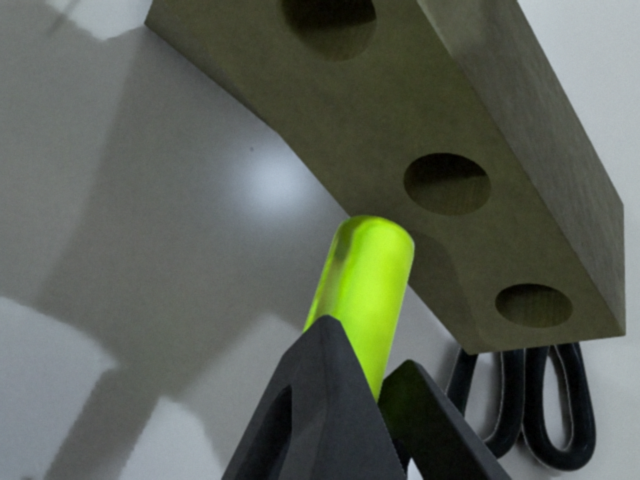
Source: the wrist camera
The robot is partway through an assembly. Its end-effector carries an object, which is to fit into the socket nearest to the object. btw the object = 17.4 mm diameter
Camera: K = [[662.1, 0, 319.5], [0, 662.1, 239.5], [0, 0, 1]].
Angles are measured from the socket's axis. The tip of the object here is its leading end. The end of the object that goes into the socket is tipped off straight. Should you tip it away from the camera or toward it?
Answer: away
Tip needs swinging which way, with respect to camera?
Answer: Away from the camera.
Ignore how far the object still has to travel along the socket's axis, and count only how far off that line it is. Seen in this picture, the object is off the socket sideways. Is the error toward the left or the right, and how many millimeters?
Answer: Toward the left, 12 mm
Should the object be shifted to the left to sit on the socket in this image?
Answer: No
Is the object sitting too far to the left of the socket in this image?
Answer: Yes
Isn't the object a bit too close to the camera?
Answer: No
